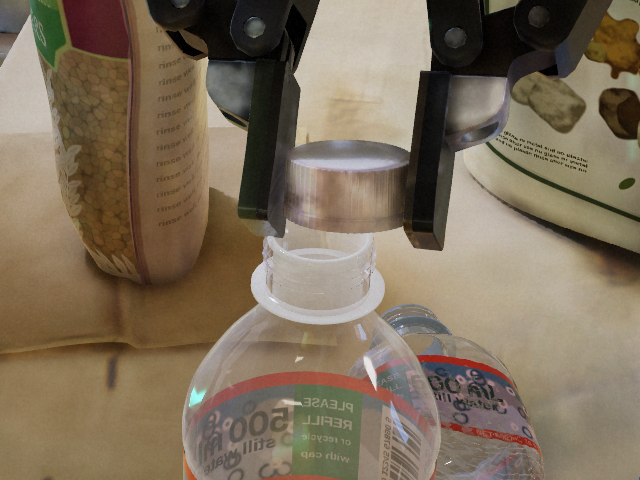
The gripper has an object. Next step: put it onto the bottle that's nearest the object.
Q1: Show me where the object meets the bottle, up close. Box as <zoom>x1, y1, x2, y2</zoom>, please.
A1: <zoom>200, 120, 480, 400</zoom>
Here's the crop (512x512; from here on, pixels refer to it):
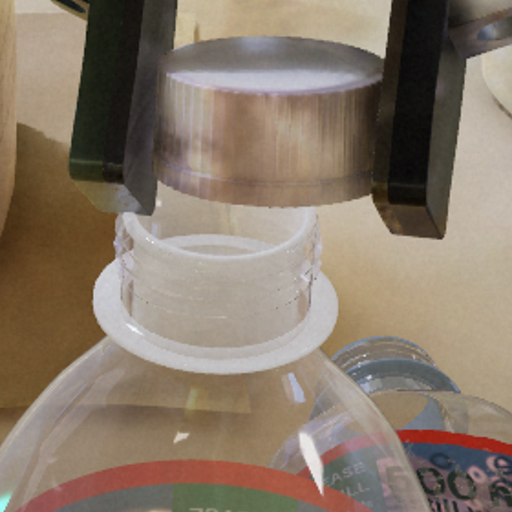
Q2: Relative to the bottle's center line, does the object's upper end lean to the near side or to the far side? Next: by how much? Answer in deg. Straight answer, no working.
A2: far side, 15 degrees
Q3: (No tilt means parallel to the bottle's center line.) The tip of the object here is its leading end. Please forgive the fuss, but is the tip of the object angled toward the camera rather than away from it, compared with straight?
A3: Yes
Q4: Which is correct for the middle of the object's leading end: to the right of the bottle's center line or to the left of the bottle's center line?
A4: right
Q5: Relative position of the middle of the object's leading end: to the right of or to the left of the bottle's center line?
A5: right
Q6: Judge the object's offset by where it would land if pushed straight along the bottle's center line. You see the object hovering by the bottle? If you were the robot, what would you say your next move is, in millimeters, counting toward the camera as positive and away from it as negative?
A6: -2.0 mm
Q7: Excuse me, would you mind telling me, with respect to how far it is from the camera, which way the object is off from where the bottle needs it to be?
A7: Too near the camera
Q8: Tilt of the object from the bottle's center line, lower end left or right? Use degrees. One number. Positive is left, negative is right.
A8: -1
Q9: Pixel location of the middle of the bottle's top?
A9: (219, 209)
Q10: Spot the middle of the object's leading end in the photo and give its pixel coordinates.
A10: (271, 174)
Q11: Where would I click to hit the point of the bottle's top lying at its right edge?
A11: (317, 214)
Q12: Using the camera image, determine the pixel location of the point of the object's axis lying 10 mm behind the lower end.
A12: (273, 98)
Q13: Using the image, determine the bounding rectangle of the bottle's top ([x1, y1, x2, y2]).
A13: [122, 159, 316, 261]
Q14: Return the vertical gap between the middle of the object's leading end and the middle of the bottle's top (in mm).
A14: 7.0 mm
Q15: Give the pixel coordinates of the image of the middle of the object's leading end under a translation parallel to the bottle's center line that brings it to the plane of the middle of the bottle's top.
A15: (269, 220)
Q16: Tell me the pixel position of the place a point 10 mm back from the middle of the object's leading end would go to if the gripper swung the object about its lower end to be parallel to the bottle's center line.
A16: (275, 106)
